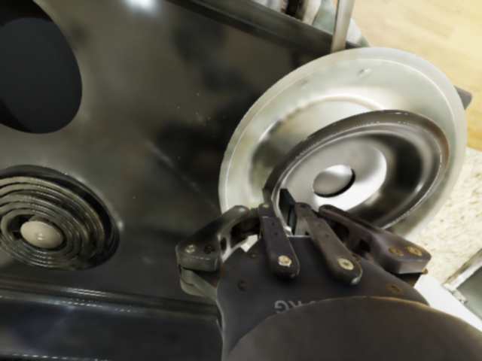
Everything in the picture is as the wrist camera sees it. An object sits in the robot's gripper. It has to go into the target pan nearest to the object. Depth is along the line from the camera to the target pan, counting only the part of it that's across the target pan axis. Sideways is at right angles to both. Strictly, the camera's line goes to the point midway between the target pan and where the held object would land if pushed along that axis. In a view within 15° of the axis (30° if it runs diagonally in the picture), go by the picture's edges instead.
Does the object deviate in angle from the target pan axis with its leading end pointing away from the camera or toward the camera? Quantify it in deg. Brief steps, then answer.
If it were straight, the object would be seen about 38° from end-on
It's seen about 47° from end-on
Its tail end leans 47 - 38 = 9° away from the camera, so its leading end points toward the camera
Final answer: 9 degrees toward
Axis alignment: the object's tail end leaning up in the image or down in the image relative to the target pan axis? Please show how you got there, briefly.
Leading end at [331, 180]
30 mm back along its center line: [344, 196]
If it were straight, that would be at [346, 190]
The difference has a component of 6.2 px down in the image
At about 0.96 px/mm, that's 6.2 / 0.96 = 6.5 mm
Its tail end leans asin(6.5 / 30) = 13° that way, so its leading end points up in the image
Final answer: Down
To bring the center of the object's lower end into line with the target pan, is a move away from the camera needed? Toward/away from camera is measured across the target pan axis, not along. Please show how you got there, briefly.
Leading end at [331, 180], target pan at [338, 188]
Gap along the axis ≈ 8.5 mm
Pushed straight in, it lands at [327, 177]
Its miss has a component of 15.5 px toward the camera
Scale that way ≈ 0.65 px/mm
Offset = 15.5 / 0.65 = 23.8 mm
Final answer: Yes
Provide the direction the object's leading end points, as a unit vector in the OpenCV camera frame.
[-0.04, -0.59, 0.80]
